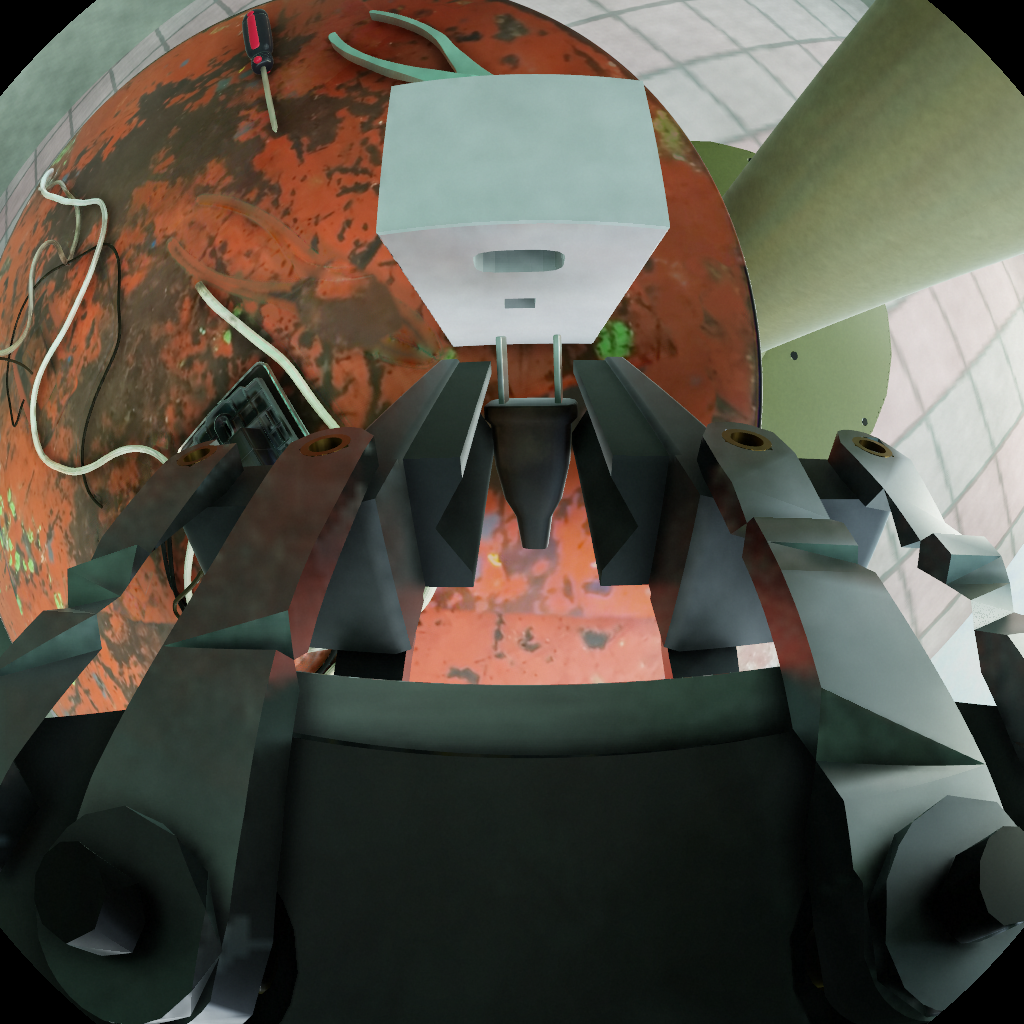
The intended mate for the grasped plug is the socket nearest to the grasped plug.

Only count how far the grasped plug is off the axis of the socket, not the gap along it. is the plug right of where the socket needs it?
yes

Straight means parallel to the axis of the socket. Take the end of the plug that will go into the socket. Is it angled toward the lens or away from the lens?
Toward the lens

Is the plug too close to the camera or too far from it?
Too close

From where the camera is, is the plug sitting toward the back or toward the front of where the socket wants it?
front

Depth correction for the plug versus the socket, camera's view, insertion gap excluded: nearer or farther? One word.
farther
